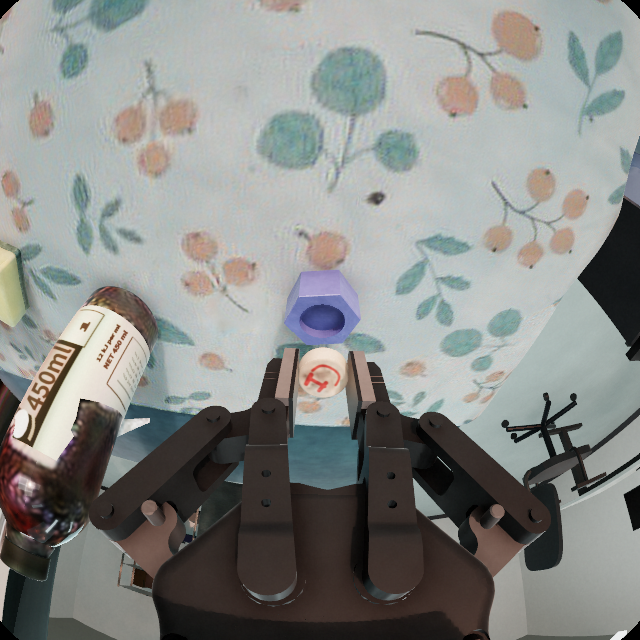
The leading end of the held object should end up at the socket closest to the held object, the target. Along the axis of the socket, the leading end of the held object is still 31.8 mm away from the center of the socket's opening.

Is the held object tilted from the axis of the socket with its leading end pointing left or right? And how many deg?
0 degrees

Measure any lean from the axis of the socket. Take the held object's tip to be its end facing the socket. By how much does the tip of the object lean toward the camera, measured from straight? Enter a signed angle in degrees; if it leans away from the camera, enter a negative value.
-18°

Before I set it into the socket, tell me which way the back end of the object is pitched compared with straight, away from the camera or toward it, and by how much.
Toward the camera by 18°

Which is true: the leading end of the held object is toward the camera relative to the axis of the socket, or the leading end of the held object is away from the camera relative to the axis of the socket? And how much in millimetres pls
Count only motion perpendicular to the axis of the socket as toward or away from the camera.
Away, 0.2 mm

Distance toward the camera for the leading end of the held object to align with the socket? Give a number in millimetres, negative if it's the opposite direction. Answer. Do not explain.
0.2
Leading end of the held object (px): [323, 367]
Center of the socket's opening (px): [322, 321]
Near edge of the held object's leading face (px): [323, 346]
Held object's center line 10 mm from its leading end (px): [323, 379]
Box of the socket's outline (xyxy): [299, 304, 345, 337]
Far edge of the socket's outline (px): [322, 337]
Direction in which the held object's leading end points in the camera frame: [0.01, -0.43, 0.90]
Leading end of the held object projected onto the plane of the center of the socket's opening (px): [323, 322]
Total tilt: 18 degrees
